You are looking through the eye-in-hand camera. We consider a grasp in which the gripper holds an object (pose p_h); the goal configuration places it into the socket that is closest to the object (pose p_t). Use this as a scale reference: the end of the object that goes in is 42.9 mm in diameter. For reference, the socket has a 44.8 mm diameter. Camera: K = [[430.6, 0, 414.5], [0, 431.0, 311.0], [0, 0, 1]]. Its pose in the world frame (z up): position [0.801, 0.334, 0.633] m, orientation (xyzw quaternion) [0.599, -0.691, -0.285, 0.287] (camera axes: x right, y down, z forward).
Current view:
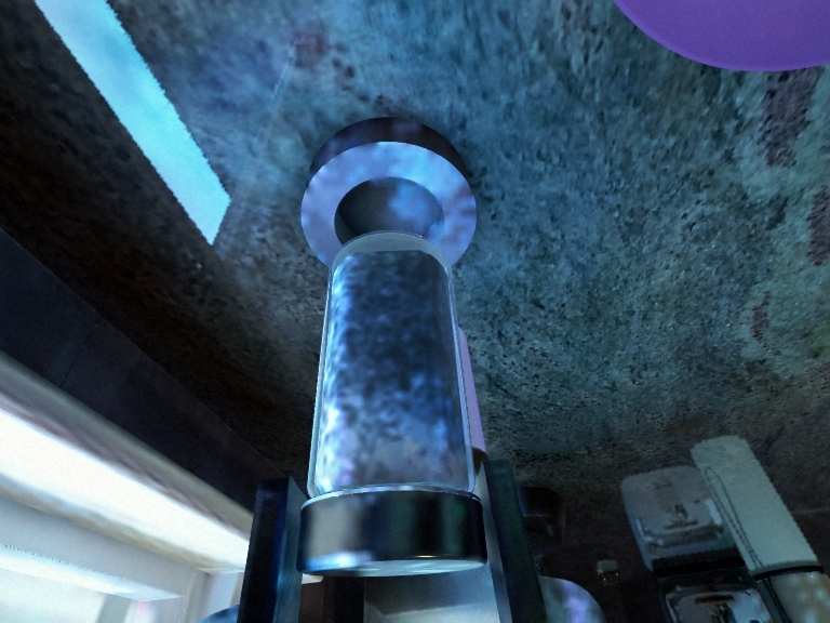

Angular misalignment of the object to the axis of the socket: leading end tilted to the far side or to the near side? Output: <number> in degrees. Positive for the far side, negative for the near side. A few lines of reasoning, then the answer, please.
Leading end at (390, 269)
50 mm back along its center line: (391, 402)
If it were straight, that would be at (393, 391)
The difference has a component of 12.3 px to the far side
At about 1.87 px/mm, that's 12.3 / 1.87 = 6.6 mm
Its rear end leans asin(6.6 / 50) = 8° that way, so its leading end points to the near side
So: -8

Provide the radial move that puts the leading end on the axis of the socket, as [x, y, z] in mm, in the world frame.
[-3.2, 0.3, 0.0]

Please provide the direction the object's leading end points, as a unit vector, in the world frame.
[0.13, -0.03, -0.99]

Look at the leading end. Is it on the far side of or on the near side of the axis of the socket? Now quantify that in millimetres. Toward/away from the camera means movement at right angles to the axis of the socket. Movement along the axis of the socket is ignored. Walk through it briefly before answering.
Leading end at (390, 269), socket at (390, 226)
Gap along the axis ≈ 29.7 mm
Pushed straight in, it lands at (389, 219)
Its miss has a component of 6.6 px to the near side
Scale that way ≈ 2.04 px/mm
Offset = 6.6 / 2.04 = 3.2 mm
So: near side, 3.2 mm

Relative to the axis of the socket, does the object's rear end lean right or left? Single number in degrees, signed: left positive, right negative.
1

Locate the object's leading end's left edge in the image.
(331, 270)

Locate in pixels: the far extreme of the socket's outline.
(391, 267)

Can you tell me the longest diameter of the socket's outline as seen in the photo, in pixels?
111 px

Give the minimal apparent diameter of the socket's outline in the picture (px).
90 px

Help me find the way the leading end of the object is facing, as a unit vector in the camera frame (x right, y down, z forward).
[-0.04, -0.82, 0.57]

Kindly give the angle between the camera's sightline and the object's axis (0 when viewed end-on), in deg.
50 degrees

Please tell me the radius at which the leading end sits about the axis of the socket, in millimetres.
3.2 mm
